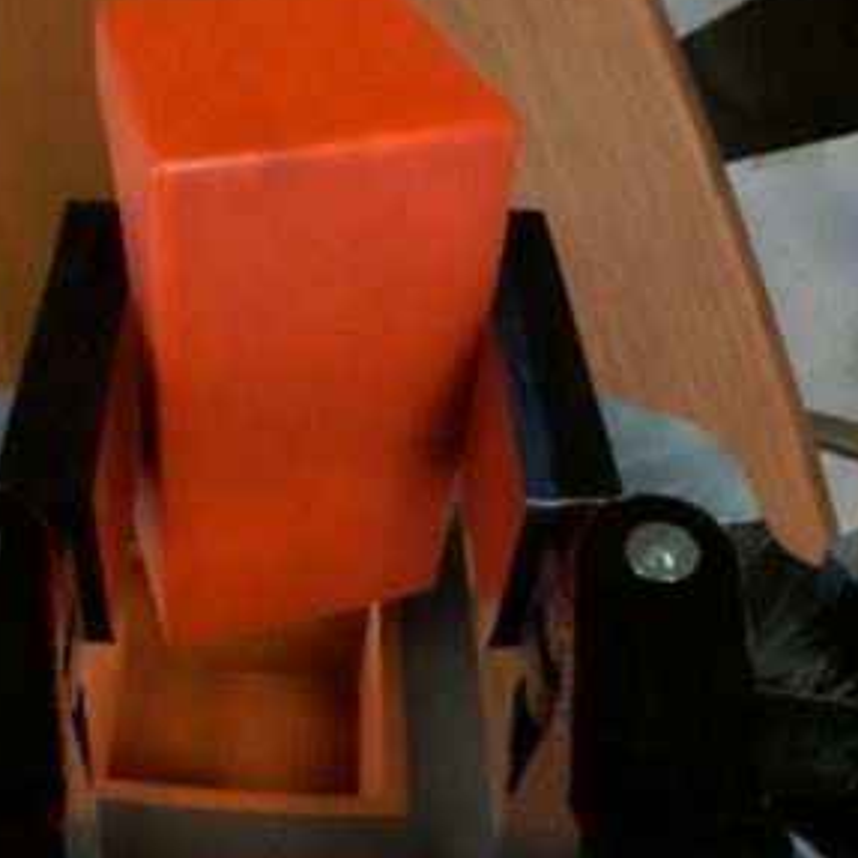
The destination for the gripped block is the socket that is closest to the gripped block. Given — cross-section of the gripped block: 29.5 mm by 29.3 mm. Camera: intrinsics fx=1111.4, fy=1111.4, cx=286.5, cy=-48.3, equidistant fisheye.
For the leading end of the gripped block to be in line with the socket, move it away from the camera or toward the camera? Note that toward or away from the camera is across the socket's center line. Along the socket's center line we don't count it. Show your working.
Leading end at (267, 523), socket at (236, 670)
Gap along the axis ≈ 10.4 mm
Pushed straight in, it lands at (264, 578)
Its miss has a component of 93.2 px away from the camera
Scale that way ≈ 6.74 px/mm
Offset = 93.2 / 6.74 = 13.8 mm
Answer: Toward
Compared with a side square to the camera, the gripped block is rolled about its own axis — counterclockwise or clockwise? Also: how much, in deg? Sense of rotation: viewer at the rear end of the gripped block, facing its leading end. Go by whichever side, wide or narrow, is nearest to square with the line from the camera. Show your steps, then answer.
Across its leading end, its midline runs from (139, 545) to (389, 498)
Square to the camera, that would run from (137, 515) to (397, 527)
So it's rolled about 18° counterclockwise
Answer: Counterclockwise, 18°
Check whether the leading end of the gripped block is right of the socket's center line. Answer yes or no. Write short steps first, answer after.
Leading end at (267, 523), socket at (236, 670)
Gap along the axis ≈ 10.4 mm
Pushed straight in, it lands at (264, 578)
Its miss has a component of 23.8 px right
Scale that way ≈ 8.81 px/mm
Offset = 23.8 / 8.81 = 2.7 mm
Answer: Yes
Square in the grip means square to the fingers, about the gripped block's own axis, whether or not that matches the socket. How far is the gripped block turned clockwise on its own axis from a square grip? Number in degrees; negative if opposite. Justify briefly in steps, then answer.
Across its leading end, its midline runs from (139, 545) to (389, 498)
Square in the fingers, that would run from (137, 517) to (397, 525)
So it's rolled about 17° counterclockwise
Answer: -17
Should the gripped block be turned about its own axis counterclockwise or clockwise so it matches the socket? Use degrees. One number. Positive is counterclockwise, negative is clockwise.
-19
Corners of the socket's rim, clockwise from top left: (115, 553), (377, 570), (383, 797), (70, 774)
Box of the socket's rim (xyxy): [70, 553, 383, 797]
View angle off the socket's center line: 33°
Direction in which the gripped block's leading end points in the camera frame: [-0.04, 0.93, 0.36]
